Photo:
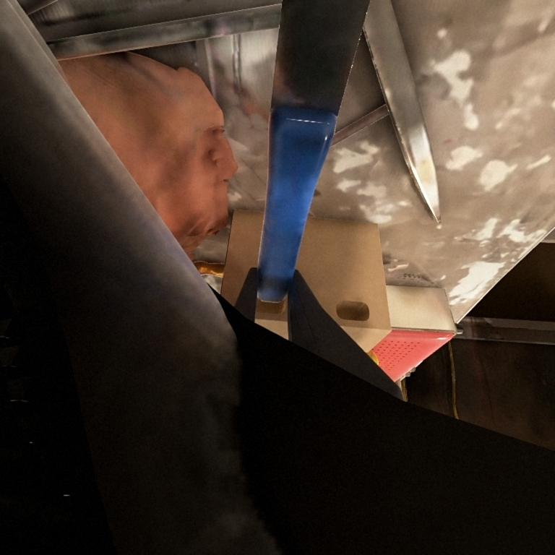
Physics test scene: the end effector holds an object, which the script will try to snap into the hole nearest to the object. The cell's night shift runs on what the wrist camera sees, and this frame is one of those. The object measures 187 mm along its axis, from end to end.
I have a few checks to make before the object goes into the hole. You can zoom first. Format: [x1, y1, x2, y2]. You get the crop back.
[220, 230, 330, 340]
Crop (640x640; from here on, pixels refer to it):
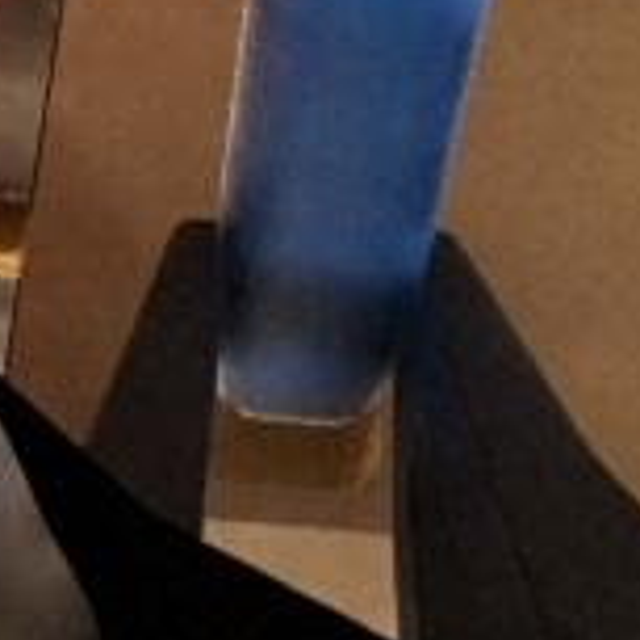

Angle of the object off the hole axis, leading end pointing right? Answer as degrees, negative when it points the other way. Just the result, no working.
-1

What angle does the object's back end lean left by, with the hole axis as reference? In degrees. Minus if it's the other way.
-1

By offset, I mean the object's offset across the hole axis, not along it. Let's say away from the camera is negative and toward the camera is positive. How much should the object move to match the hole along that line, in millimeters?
-2 mm

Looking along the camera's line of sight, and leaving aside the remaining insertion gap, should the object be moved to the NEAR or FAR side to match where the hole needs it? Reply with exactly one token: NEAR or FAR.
FAR
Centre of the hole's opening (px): (283, 428)
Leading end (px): (293, 396)
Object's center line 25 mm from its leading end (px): (321, 249)
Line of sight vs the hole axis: 25°
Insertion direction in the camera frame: [-0.09, 0.49, 0.86]
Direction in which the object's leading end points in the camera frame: [-0.10, 0.49, 0.86]
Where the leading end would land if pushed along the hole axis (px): (285, 448)
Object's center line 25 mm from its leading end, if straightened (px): (317, 250)
